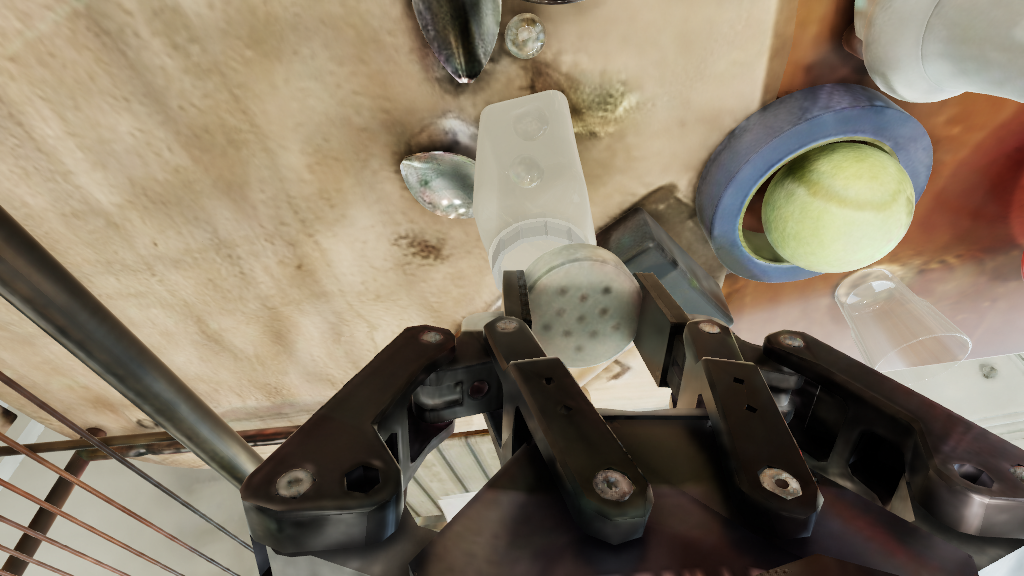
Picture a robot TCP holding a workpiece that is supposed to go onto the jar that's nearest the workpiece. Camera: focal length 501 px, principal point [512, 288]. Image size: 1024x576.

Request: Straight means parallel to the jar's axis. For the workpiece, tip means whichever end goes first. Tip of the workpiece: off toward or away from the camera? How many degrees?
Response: Away, 21°
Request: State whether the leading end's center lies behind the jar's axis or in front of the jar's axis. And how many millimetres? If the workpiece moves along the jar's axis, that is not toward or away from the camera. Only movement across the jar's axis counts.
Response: behind, 4 mm
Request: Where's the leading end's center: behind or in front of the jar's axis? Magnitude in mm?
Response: behind, 4 mm
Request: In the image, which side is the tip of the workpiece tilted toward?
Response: Left
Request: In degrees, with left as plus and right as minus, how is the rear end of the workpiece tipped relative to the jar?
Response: -5°
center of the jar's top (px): [541, 273]
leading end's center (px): [573, 296]
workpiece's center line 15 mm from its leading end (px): [581, 315]
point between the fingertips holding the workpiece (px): [575, 297]
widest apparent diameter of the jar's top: 98 px
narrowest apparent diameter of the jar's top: 71 px
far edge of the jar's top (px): [546, 306]
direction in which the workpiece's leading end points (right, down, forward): [-0.06, -0.40, 0.92]
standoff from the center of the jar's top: 10 mm
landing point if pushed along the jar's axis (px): [570, 277]
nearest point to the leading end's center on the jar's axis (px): [543, 293]
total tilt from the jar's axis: 21°
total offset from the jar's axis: 11 mm
